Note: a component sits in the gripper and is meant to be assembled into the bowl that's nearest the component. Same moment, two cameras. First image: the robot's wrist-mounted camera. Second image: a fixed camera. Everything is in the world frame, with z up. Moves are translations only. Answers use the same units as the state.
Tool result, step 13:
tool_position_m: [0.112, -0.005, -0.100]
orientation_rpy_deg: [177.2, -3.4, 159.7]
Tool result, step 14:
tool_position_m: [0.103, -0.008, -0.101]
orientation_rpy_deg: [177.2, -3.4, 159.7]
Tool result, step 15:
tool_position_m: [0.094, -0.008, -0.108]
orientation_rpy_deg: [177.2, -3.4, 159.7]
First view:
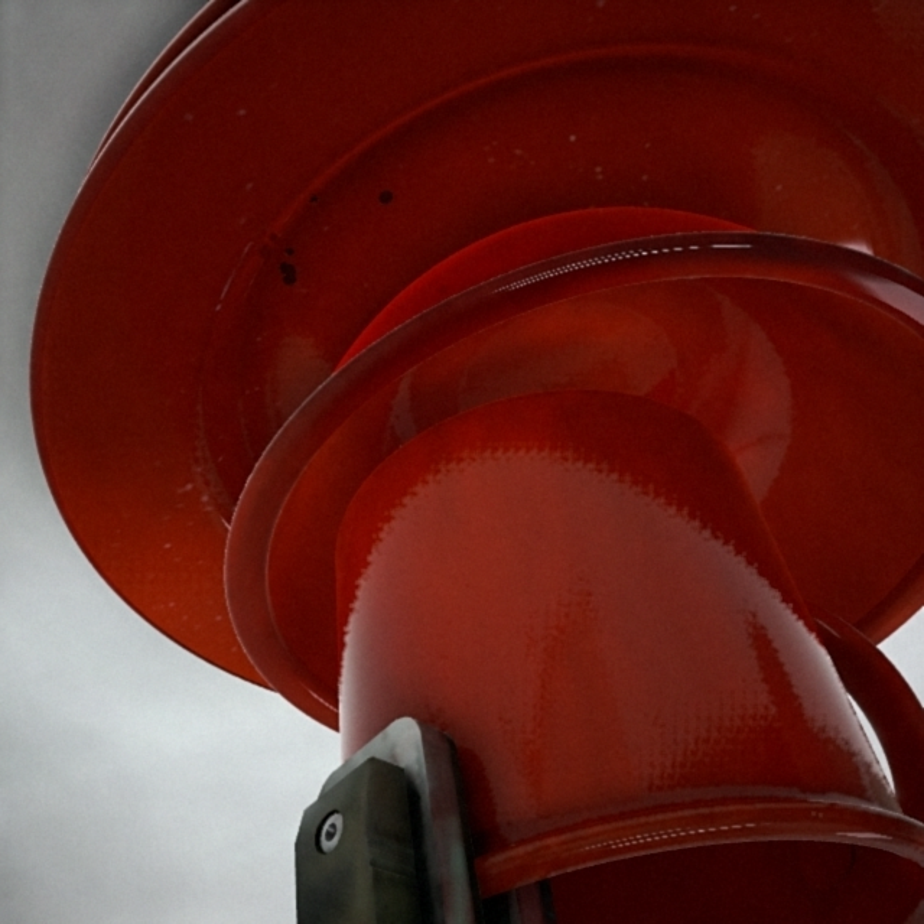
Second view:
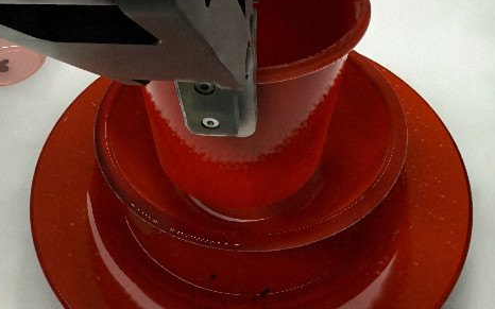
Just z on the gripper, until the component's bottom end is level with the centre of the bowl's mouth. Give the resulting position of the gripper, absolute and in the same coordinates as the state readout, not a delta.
[0.094, -0.008, -0.112]
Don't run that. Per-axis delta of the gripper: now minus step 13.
[-0.018, -0.003, -0.008]
